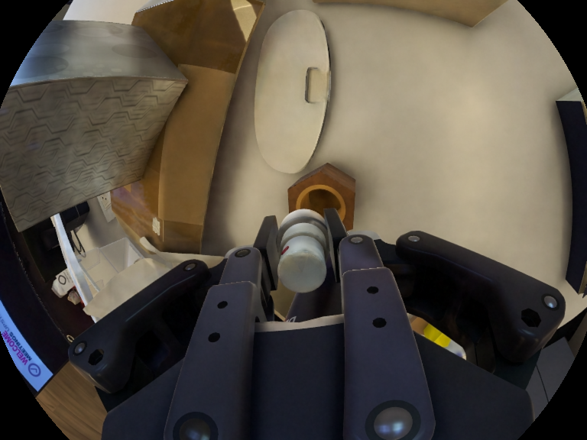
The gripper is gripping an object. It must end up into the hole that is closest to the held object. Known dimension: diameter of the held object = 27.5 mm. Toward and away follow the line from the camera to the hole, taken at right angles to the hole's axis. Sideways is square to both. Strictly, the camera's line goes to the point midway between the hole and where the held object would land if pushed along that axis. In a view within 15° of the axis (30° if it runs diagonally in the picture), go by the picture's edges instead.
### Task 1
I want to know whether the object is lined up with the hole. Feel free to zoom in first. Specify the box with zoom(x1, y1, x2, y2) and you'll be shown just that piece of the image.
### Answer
zoom(210, 170, 390, 350)
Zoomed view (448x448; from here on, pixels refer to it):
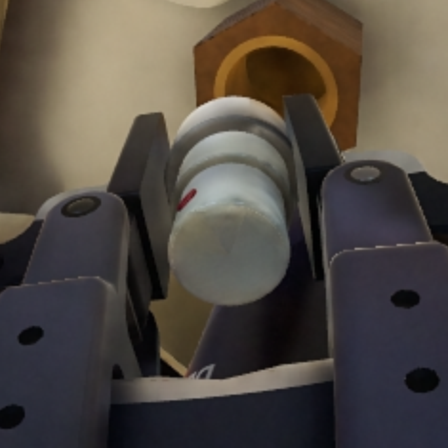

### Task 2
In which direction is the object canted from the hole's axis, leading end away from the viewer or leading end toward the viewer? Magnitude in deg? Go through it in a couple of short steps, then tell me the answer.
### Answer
Leading end at (234, 156)
30 mm back along its center line: (234, 211)
If it were straight, that would be at (193, 233)
The difference has a component of 33.1 px toward the viewer
At about 4.55 px/mm, that's 33.1 / 4.55 = 7.3 mm
Its tail end leans asin(7.3 / 30) = 14° that way, so its leading end points away from the viewer
Answer: Away, 14 deg

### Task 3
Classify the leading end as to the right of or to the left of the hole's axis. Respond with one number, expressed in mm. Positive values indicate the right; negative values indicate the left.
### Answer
-2.5

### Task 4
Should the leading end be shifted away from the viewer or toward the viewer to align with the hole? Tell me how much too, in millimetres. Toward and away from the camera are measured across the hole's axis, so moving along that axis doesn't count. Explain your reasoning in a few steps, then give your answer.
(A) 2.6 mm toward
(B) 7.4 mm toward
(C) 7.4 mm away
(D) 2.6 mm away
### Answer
Leading end at (234, 156), hole at (275, 97)
Gap along the axis ≈ 34.3 mm
Pushed straight in, it lands at (263, 101)
Its miss has a component of 8.6 px away from the viewer
Scale that way ≈ 3.3 px/mm
Offset = 8.6 / 3.3 = 2.6 mm
Answer: A

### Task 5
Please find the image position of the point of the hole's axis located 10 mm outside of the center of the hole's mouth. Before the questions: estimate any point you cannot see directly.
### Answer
(268, 110)

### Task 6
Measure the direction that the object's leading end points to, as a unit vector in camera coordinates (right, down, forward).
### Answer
[0.05, -0.26, 0.97]
